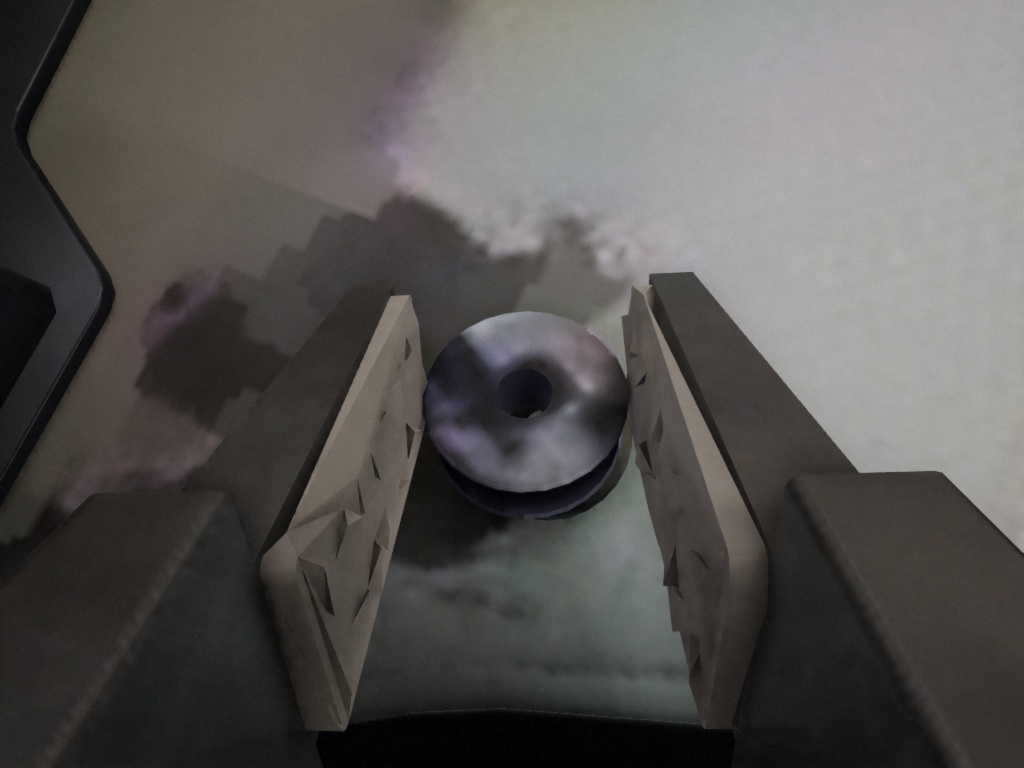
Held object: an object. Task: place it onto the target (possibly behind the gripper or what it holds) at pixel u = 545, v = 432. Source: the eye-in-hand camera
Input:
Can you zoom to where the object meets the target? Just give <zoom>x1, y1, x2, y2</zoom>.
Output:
<zoom>310, 280, 700, 670</zoom>
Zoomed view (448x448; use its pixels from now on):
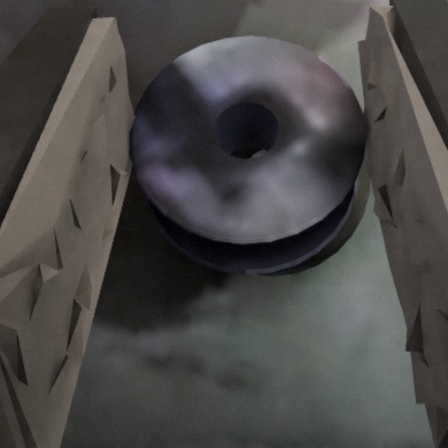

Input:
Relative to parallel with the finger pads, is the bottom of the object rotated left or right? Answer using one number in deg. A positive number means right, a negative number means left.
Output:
0

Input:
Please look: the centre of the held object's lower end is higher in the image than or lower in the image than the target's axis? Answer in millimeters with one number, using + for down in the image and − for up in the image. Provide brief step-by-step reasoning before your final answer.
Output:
Bottom at [250, 172], target at [270, 175]
Gap along the axis ≈ 6.1 mm
Pushed straight on, it lands at [251, 179]
Its miss has a component of 4.6 px down in the image
Scale that way ≈ 8.98 px/mm
Offset = 4.6 / 8.98 = 0.5 mm
Answer: +0.5

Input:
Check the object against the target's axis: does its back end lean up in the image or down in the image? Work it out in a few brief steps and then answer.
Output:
Bottom at [250, 172]
10 mm back along its center line: [246, 124]
If it were straight, that would be at [247, 157]
The difference has a component of 34.1 px up in the image
At about 10.88 px/mm, that's 34.1 / 10.88 = 3.1 mm
Its back end leans asin(3.1 / 10) = 18° that way, so its bottom points down in the image
Answer: Up

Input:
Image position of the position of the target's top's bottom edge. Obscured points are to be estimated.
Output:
[272, 276]

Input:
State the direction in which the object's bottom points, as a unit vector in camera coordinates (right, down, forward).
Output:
[0.06, 0.50, 0.86]
